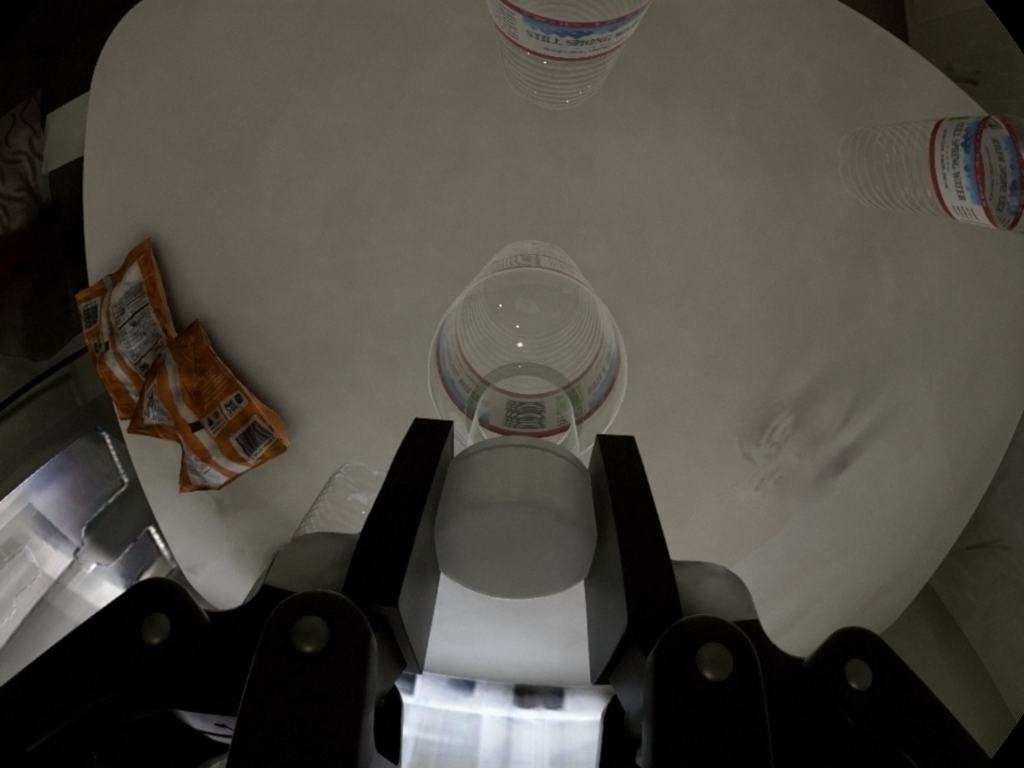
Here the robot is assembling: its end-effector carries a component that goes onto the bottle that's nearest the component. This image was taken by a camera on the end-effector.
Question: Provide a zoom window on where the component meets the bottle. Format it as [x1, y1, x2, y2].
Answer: [420, 300, 750, 630]
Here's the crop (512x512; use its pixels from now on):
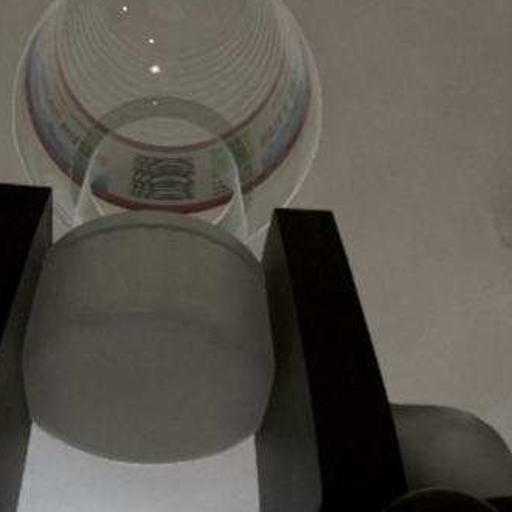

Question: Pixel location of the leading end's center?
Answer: [150, 304]

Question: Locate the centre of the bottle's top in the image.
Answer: [161, 187]

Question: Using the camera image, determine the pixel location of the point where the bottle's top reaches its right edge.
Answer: [255, 191]

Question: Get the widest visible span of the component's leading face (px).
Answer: 236

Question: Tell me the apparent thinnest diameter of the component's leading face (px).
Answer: 166

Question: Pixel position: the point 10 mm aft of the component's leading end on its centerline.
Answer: [146, 367]

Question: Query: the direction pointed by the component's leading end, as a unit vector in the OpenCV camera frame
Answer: [0.05, -0.48, 0.88]

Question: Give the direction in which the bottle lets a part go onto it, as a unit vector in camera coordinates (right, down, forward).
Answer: [0.05, -0.40, 0.92]

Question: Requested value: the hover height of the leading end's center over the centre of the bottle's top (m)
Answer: 0.0298

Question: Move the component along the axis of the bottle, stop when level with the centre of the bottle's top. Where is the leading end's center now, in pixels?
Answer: [157, 186]

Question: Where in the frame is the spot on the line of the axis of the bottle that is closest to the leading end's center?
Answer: [155, 305]

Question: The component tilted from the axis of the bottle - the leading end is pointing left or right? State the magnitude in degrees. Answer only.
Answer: 0 degrees

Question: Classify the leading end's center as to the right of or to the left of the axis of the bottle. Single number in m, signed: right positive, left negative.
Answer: -0.0007

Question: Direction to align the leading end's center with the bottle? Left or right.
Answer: Right

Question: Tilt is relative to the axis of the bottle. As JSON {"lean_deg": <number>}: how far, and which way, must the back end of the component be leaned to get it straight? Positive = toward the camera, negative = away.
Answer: {"lean_deg": 5}

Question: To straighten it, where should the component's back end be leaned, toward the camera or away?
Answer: It should be leaned toward the camera.

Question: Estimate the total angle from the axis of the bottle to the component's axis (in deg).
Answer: 5
